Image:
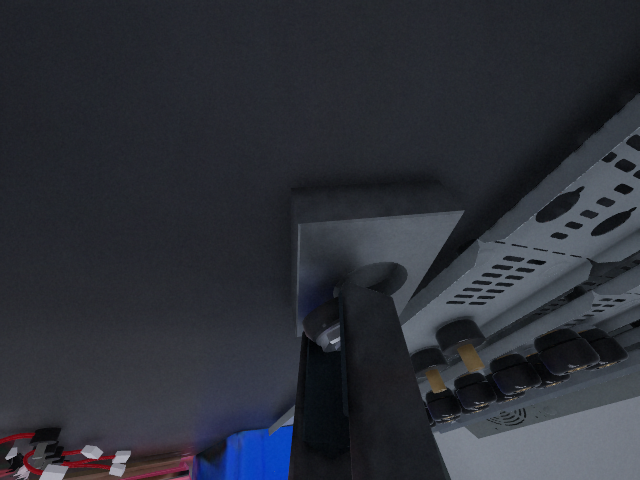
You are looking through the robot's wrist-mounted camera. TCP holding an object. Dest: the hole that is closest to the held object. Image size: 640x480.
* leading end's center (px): [333, 311]
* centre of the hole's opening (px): [370, 286]
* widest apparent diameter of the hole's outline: 77 px
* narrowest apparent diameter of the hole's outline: 38 px
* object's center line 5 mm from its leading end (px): [338, 321]
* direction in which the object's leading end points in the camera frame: [-0.39, -0.74, 0.54]
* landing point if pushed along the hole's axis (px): [331, 302]

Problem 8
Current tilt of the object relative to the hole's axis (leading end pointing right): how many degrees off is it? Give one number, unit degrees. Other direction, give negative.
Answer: -10

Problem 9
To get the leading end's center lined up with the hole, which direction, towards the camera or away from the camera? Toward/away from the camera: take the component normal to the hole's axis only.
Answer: towards

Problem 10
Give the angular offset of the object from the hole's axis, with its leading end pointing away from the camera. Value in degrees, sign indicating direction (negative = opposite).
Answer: -8

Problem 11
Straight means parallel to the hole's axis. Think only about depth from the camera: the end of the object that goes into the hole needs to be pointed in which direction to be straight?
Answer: Away from the camera
